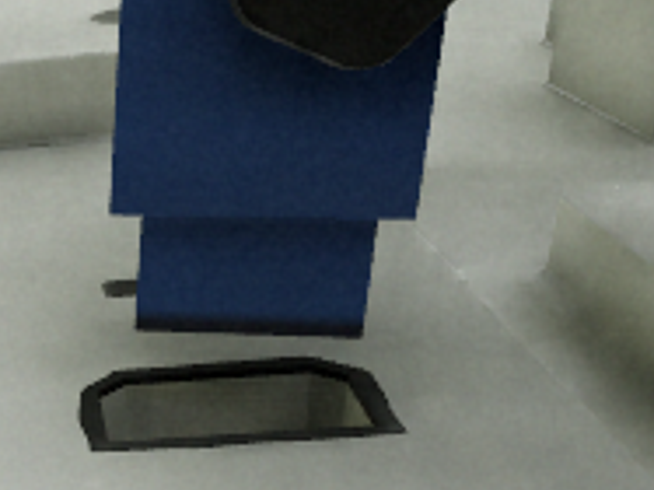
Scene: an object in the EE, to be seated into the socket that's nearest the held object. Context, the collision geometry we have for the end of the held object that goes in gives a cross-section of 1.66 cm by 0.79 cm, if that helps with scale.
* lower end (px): [245, 323]
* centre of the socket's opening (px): [229, 400]
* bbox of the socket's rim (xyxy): [95, 361, 380, 442]
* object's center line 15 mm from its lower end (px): [265, 118]
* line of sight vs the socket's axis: 65°
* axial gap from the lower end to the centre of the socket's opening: 5.0 mm
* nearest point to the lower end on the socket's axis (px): [231, 340]
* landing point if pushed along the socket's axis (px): [242, 382]
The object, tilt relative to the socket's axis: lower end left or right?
left
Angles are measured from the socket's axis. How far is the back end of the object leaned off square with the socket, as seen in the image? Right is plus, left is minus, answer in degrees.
3°
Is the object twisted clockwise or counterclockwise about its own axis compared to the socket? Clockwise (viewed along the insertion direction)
clockwise
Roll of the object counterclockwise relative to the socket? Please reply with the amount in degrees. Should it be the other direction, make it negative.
-10
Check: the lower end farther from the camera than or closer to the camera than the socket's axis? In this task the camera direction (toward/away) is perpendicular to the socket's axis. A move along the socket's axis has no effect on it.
farther
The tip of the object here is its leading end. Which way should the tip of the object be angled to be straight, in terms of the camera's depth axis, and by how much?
Away from the camera, 9°
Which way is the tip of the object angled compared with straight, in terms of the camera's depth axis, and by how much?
Toward the camera, 9°
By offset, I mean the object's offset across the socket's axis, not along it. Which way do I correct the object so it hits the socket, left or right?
left
